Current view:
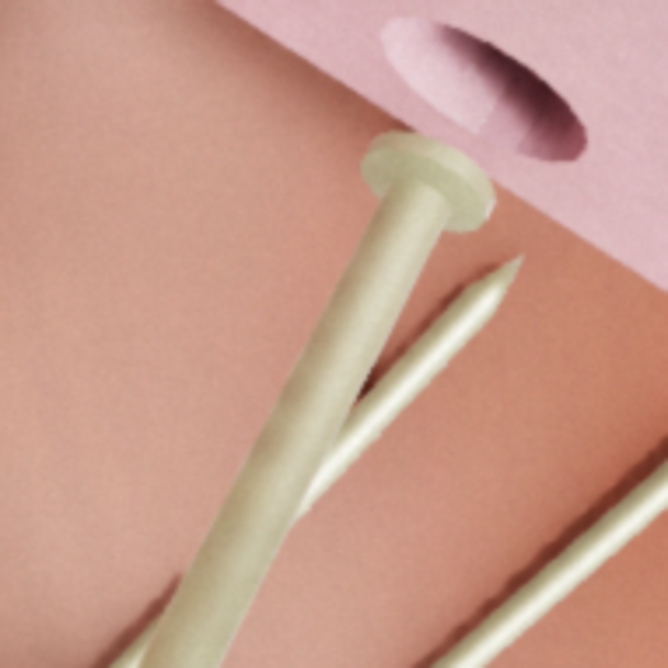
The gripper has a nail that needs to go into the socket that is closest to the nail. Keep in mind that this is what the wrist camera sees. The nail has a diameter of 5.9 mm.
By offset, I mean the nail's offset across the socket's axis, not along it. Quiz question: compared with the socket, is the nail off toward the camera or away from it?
Away from it
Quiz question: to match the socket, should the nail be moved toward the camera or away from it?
Toward it
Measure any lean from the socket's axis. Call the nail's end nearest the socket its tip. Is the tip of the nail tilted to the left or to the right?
The tip is tilted to the left.
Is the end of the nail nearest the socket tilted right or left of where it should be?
left
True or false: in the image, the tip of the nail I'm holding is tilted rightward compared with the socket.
False
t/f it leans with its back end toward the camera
true
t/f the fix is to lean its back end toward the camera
false
